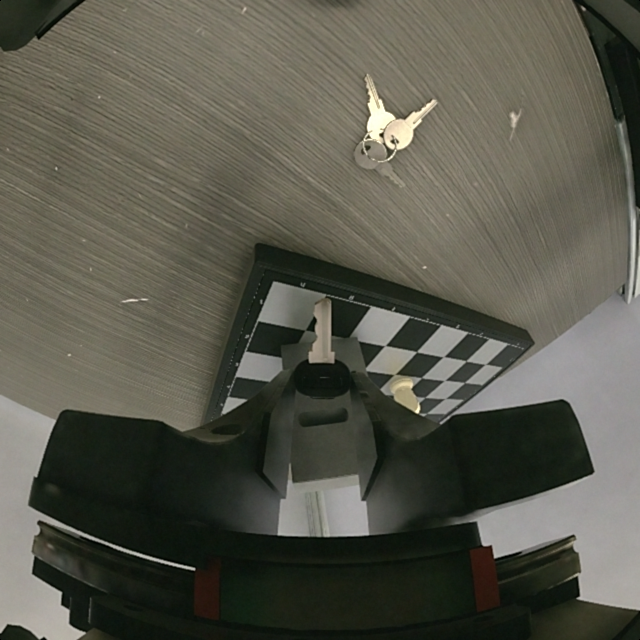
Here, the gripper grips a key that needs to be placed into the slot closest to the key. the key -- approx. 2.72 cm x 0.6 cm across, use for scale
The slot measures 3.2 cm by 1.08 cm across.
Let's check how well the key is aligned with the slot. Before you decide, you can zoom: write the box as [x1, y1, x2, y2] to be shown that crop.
[180, 250, 440, 510]
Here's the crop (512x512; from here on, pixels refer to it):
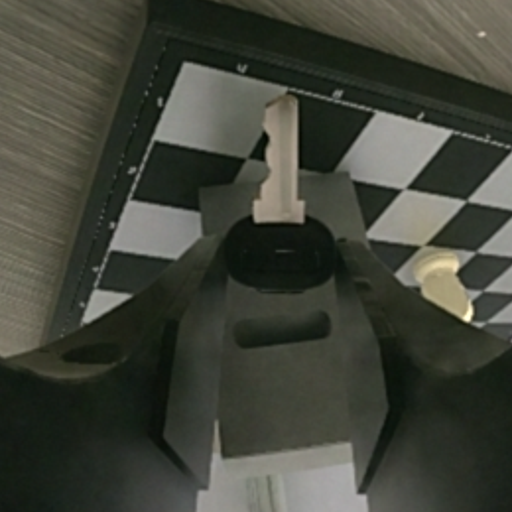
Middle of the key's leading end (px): (280, 286)
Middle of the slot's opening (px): (282, 329)
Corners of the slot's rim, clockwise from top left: (231, 320), (328, 308), (334, 337), (234, 350)
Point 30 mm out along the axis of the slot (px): (281, 283)
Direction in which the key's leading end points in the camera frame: [0.02, 0.71, 0.71]
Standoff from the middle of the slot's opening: 42.9 mm
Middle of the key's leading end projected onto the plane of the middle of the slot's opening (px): (281, 351)

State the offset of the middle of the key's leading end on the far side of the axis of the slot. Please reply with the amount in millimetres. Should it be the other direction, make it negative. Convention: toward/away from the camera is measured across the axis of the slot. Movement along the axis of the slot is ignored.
-8.0

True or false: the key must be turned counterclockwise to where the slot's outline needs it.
True

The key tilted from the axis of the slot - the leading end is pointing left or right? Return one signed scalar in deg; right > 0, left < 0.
0.0

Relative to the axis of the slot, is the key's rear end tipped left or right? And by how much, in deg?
0.0°

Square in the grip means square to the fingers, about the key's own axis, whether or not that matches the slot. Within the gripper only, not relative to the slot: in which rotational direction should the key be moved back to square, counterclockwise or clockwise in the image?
Counterclockwise

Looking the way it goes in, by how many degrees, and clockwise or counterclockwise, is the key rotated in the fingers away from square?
It's rotated 2.3° clockwise away from square.

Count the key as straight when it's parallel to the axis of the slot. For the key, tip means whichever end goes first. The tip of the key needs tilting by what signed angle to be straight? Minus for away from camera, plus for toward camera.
-1.7°
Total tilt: 1.7°
